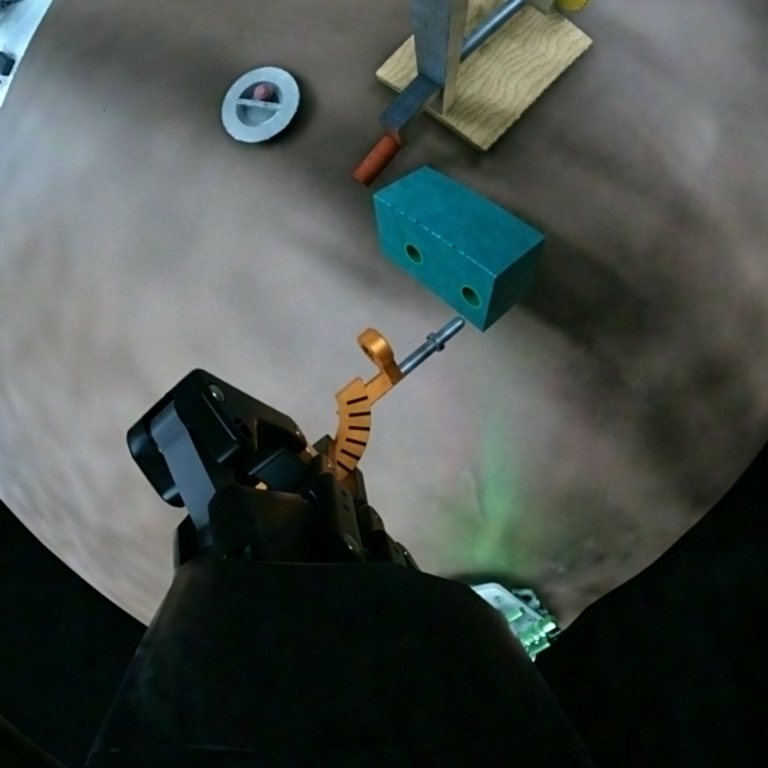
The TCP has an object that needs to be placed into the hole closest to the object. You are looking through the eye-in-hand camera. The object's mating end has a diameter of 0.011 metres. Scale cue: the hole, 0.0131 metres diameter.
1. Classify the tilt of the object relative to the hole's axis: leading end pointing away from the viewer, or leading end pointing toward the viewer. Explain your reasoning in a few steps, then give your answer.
Leading end at (462, 319)
50 mm back along its center line: (393, 378)
If it were straight, that would be at (393, 376)
The difference has a component of 1.5 px away from the viewer
At about 0.48 px/mm, that's 1.5 / 0.48 = 3.1 mm
Its rear end leans asin(3.1 / 50) = 4° that way, so its leading end points toward the viewer
Answer: toward
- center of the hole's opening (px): (470, 296)
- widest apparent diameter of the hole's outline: 23 px
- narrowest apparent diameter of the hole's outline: 12 px
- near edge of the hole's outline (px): (475, 292)
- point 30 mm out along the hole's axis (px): (433, 327)
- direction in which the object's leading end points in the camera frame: [0.76, -0.64, 0.15]
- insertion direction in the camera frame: [0.75, -0.62, 0.21]
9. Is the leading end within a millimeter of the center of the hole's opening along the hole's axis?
no
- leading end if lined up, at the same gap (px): (452, 311)
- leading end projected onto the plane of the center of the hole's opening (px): (480, 304)
